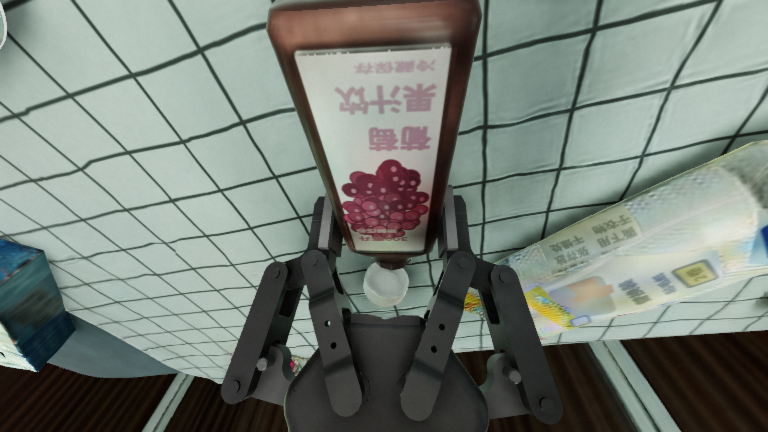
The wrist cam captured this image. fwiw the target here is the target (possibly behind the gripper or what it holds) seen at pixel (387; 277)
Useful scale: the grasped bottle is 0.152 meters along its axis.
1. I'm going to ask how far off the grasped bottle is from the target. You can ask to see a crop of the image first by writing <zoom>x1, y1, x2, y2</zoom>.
<zoom>280, 110, 520, 350</zoom>
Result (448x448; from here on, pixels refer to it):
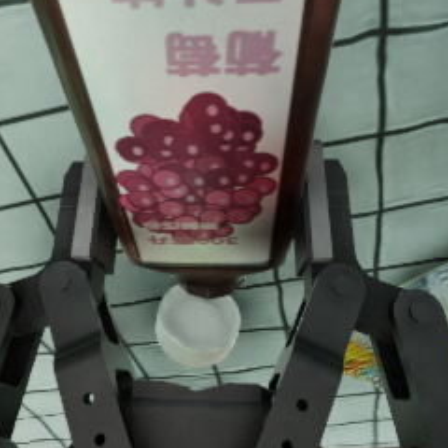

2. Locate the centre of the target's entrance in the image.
(200, 313)

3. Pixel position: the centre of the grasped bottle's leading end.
(210, 263)

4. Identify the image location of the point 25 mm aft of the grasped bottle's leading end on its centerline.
(207, 231)

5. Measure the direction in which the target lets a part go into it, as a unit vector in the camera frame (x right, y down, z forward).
[-0.16, 0.75, 0.64]

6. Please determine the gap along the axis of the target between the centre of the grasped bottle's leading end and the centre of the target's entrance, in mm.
29.9

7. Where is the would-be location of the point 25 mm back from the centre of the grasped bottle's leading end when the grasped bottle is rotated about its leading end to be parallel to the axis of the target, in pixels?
(222, 220)

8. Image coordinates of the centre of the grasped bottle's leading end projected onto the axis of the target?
(212, 270)

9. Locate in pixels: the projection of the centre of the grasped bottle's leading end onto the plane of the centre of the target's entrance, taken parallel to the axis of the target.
(198, 307)

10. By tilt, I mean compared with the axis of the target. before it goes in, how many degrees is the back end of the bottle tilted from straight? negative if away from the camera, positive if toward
+16°

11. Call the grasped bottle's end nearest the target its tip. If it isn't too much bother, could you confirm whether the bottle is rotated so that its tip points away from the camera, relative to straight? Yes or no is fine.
Yes

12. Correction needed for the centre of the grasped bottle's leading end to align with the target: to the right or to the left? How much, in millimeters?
1.6 mm right

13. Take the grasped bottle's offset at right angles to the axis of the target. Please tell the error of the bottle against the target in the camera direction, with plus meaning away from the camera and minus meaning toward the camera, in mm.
+2.9 mm

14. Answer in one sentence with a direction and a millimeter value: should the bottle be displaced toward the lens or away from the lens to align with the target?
It should be displaced 2.9 mm toward the lens.

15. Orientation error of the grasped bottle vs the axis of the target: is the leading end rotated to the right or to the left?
Right

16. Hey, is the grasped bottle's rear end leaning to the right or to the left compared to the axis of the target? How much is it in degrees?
9° left
